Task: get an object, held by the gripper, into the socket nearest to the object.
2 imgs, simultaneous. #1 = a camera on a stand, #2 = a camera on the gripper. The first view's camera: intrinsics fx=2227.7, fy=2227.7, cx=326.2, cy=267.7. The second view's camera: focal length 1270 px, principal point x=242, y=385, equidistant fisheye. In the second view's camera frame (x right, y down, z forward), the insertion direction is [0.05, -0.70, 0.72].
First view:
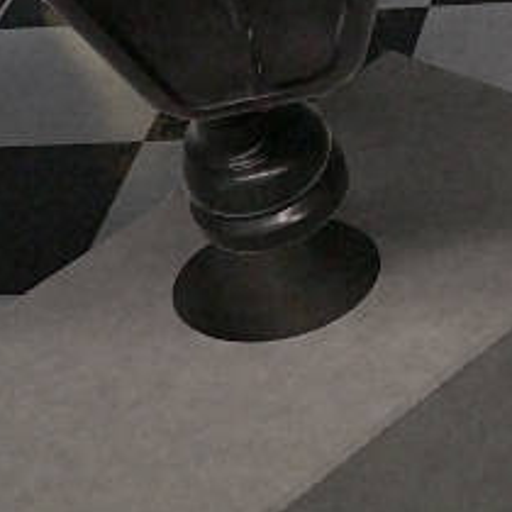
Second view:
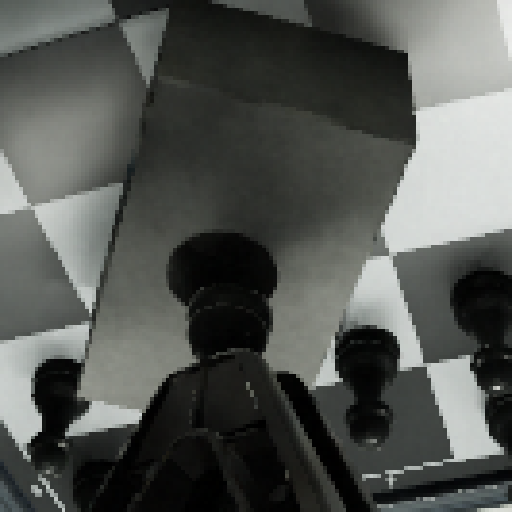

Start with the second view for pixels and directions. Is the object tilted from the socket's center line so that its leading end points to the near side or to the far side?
Near side
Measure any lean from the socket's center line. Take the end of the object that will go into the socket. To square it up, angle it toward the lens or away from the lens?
Away from the lens
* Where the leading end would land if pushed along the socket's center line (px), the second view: x=233, y=276
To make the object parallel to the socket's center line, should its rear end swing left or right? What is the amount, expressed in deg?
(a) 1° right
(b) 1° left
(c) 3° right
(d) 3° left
c
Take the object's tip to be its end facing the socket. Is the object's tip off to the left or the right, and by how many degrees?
The right, 3°
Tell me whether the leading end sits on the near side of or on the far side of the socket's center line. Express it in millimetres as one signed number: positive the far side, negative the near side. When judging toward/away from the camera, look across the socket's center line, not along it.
0
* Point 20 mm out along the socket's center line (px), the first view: x=224, y=56
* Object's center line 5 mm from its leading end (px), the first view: x=253, y=150
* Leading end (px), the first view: x=274, y=199
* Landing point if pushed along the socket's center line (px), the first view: x=293, y=282
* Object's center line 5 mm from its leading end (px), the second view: x=226, y=338
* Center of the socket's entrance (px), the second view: x=221, y=275
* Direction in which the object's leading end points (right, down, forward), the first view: [0.30, 0.71, 0.63]
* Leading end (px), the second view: x=230, y=311
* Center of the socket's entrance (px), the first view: x=275, y=277
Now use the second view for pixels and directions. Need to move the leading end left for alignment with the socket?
Yes
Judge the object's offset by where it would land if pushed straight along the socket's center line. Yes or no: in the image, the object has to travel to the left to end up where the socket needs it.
Yes
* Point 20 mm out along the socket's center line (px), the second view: x=213, y=368
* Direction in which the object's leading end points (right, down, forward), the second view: [0.11, -0.80, 0.59]
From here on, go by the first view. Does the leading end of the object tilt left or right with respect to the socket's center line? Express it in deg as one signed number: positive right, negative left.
8
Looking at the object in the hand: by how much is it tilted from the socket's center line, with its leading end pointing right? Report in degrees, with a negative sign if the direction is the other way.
8
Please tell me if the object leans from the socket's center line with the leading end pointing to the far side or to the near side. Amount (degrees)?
5° to the far side
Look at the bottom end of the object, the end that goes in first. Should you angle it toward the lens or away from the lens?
toward
